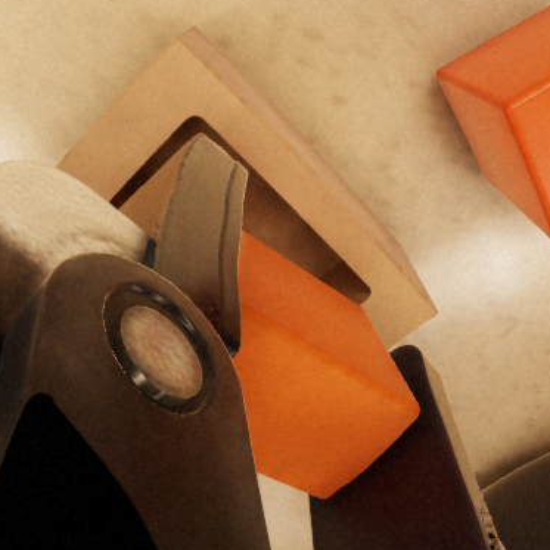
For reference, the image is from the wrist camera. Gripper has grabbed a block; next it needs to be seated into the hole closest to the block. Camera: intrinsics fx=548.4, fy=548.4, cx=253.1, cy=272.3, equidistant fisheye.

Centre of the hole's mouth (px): [237, 256]
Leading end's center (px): [238, 297]
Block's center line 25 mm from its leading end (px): [263, 390]
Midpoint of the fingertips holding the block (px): [268, 304]
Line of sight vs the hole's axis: 27.1°
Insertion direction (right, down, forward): [-0.02, -0.48, 0.88]
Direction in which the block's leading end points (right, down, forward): [-0.14, -0.39, 0.91]
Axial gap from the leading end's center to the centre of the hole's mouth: 4.0 mm
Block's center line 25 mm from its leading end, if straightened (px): [237, 408]
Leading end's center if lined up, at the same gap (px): [237, 268]
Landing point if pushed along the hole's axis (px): [239, 285]
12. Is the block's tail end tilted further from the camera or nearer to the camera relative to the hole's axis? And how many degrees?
Nearer, 6.0°
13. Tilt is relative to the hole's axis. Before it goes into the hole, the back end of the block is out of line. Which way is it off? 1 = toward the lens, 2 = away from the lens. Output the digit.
1
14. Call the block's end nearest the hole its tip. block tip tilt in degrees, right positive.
-6.6
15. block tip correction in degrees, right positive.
6.6
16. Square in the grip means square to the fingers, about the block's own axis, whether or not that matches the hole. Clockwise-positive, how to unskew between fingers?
+10.9°
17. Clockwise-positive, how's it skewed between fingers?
-10.9°
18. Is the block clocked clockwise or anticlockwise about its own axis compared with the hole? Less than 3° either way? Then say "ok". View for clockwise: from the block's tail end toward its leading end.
Anticlockwise
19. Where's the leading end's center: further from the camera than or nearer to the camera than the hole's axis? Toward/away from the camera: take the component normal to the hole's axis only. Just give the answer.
Further
